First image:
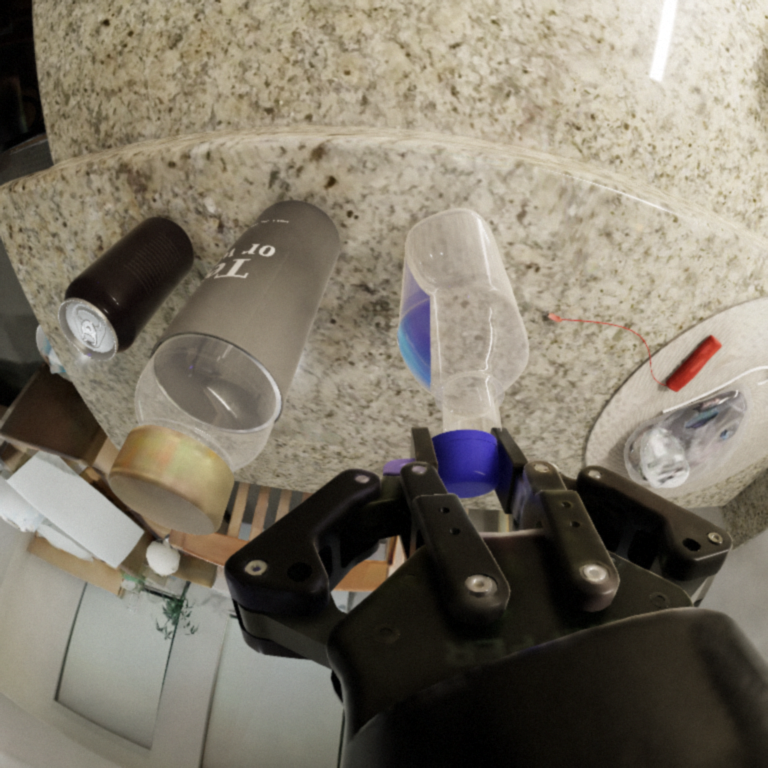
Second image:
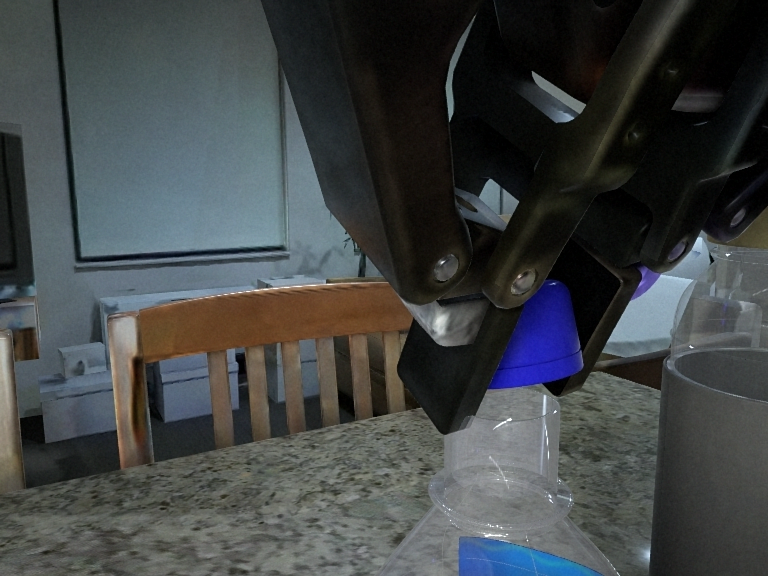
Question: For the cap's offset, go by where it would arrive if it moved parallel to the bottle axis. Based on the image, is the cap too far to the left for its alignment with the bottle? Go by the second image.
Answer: No
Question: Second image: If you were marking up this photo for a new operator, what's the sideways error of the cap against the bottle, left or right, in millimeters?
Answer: Right, 2.8 mm
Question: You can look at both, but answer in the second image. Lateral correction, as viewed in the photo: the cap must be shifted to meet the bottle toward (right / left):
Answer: Left
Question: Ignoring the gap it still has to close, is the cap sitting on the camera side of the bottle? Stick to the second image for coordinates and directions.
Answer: No
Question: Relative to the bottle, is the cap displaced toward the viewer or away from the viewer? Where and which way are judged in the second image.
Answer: Away from the viewer
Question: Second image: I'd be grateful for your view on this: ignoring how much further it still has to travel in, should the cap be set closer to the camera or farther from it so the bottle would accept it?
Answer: closer
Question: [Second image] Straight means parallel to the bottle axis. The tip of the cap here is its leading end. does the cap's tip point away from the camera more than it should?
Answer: no
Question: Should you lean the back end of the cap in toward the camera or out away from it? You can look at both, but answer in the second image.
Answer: toward
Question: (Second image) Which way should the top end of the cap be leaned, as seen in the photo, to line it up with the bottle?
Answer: Right
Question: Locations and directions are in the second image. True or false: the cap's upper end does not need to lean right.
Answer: false
